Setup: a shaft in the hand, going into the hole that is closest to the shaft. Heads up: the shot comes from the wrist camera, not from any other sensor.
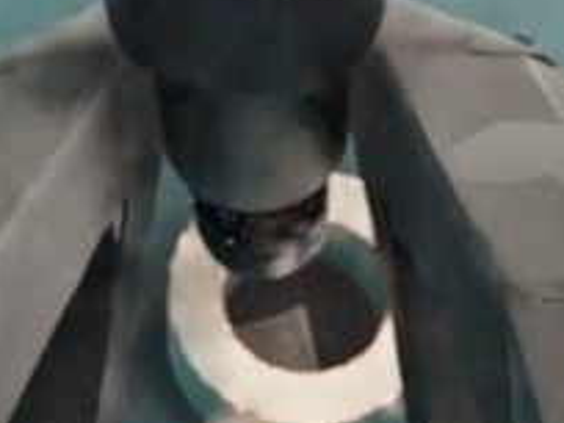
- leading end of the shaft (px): (263,225)
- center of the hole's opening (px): (305,293)
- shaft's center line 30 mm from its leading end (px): (252,58)
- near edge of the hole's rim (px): (295,373)
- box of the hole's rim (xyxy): [221, 216, 389, 373]
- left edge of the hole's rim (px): (221,282)
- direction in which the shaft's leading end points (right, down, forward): [0.01, 0.44, 0.90]
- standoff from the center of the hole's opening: 8 mm
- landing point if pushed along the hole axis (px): (259,261)
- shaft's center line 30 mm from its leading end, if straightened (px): (281,59)
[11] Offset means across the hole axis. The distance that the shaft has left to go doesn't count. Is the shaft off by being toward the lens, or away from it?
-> Away from the lens, 3 mm.
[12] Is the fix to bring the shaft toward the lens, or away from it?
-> Toward the lens, 3 mm.
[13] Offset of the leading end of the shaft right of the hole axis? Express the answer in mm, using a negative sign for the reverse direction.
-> -5
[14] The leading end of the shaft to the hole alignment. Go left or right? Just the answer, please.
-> right
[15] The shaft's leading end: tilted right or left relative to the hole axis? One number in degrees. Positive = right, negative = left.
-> 4
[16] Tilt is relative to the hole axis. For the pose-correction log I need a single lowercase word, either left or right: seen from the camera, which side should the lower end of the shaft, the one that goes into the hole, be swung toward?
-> left
